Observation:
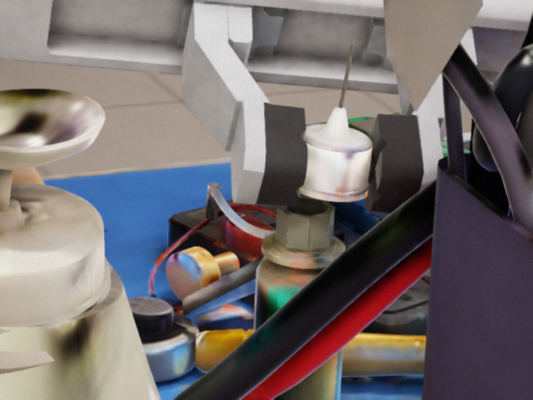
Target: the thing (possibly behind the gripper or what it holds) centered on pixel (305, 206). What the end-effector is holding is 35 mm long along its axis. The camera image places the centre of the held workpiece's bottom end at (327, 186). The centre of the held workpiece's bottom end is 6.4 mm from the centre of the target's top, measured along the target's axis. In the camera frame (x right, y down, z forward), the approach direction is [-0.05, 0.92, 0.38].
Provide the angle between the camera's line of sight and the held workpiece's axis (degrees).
69.8 degrees

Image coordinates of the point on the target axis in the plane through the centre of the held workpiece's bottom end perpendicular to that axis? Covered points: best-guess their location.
(307, 181)

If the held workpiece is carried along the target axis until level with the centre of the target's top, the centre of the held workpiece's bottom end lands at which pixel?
(326, 211)

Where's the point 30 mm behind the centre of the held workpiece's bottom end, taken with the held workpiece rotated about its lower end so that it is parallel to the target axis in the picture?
(335, 63)

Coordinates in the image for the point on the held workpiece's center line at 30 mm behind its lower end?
(347, 64)

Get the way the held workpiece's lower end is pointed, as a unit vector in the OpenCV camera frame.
[-0.13, 0.92, 0.36]

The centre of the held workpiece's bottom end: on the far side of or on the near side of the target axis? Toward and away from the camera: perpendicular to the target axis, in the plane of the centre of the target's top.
near side

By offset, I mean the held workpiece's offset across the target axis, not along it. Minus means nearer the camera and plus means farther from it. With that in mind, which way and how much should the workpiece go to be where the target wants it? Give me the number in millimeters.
+1.9 mm

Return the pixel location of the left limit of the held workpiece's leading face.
(286, 180)

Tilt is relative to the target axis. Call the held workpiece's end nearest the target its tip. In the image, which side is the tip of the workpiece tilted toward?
Left

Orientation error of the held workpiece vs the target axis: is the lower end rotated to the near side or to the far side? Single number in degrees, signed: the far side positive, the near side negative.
-1.4

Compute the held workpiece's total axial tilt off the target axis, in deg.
5.3 degrees
